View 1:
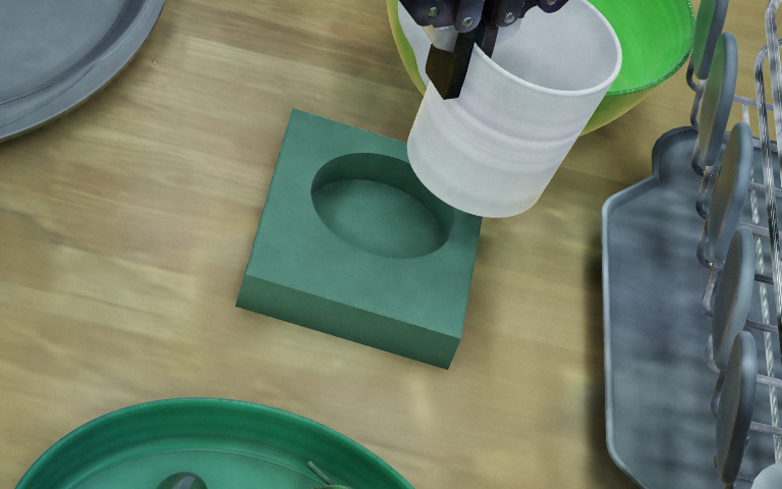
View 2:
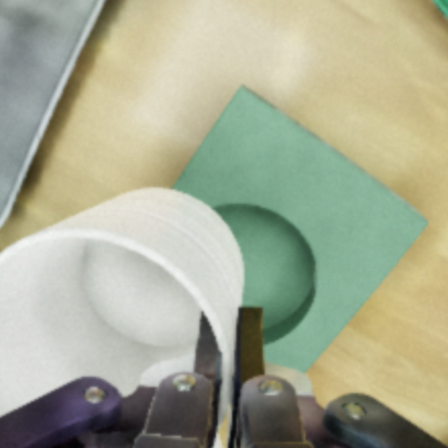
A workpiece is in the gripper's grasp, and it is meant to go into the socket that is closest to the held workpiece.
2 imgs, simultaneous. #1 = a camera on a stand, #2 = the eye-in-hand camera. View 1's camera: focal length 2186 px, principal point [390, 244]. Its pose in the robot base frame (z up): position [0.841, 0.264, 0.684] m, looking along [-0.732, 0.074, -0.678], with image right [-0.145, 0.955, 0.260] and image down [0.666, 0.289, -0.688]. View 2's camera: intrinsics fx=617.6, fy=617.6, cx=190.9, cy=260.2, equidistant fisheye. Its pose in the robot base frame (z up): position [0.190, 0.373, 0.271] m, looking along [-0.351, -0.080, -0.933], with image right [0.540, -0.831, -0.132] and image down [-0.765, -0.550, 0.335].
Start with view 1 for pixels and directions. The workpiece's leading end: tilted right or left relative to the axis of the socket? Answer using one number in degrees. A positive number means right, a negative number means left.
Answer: -3
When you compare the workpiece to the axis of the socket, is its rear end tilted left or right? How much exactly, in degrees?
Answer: Right, 3°
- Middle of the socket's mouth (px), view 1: [383, 204]
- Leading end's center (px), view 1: [474, 165]
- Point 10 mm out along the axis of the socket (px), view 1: [389, 189]
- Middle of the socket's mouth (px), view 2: [239, 279]
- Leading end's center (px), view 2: [159, 271]
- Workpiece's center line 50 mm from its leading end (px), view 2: [123, 321]
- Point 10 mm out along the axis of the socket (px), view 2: [237, 287]
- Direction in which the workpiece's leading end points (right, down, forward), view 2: [0.16, -0.28, 0.94]
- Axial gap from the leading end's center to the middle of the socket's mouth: 0.0359 m
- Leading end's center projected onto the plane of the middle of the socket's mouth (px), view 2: [174, 242]
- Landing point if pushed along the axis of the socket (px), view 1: [451, 221]
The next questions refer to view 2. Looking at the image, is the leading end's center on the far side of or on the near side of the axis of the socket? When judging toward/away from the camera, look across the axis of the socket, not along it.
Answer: Near side
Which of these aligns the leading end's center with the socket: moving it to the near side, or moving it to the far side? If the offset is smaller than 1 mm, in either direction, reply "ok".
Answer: Far side
